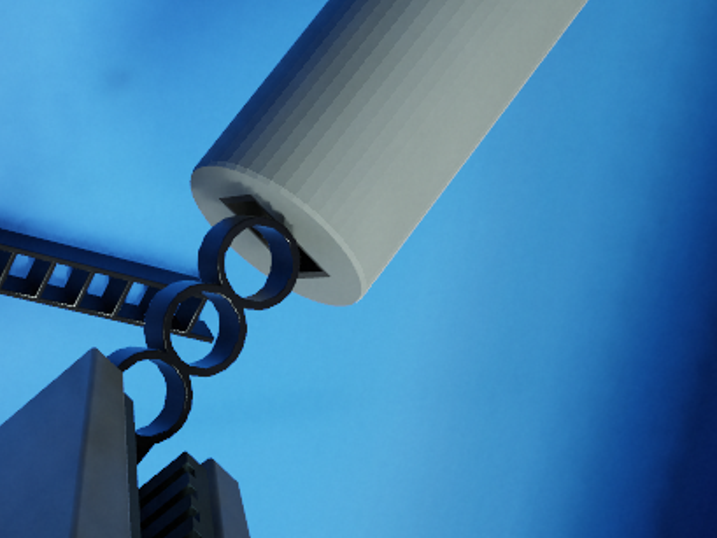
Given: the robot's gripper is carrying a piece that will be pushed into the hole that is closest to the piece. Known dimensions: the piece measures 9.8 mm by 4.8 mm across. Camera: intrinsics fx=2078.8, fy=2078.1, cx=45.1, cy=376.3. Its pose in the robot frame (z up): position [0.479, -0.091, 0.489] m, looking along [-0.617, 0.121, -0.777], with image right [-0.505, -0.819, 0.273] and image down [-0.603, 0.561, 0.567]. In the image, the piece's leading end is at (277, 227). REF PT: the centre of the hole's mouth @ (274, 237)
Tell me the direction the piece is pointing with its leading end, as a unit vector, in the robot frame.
[0.03, -0.92, -0.39]
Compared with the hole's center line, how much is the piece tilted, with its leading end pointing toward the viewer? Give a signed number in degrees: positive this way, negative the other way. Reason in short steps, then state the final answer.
If it were straight, the piece would be seen about 69° from end-on
It's seen about 73° from end-on
Its rear end leans 73 - 69 = 4° away from the viewer, so its leading end points toward the viewer
=> 4
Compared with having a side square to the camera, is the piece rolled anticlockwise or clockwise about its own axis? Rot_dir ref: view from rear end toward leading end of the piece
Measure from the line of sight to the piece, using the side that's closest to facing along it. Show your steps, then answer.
Across its leading end, its midline runs from (255, 204) to (298, 249)
Square to the camera, that would run from (251, 206) to (303, 248)
So it's rolled about 23° clockwise
=> clockwise
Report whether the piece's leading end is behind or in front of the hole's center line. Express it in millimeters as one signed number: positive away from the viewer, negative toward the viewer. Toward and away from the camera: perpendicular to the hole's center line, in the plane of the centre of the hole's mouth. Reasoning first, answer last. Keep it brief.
Leading end at (277, 227), hole at (274, 237)
Gap along the axis ≈ 0.8 mm
Pushed straight in, it lands at (281, 221)
Its miss has a component of 17.1 px toward the viewer
Scale that way ≈ 3.45 px/mm
Offset = 17.1 / 3.45 = 5.0 mm
=> -5.0
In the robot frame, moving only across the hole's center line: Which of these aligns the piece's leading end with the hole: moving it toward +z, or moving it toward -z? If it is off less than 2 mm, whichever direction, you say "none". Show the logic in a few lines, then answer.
Move to the right ≈ 0.4 mm, along [-0.74, -0.31, 0.60]
Move away from the viewer ≈ 5.0 mm, along [-0.67, 0.34, -0.66]
z: 0.4 × 0.6 + 5.0 × -0.66 = -3.1 mm
=> -z
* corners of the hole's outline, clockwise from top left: (226, 203), (254, 200), (323, 271), (293, 272)
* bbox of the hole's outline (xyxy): [226, 200, 323, 272]
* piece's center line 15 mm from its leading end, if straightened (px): (193, 335)
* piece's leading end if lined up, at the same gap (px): (269, 243)
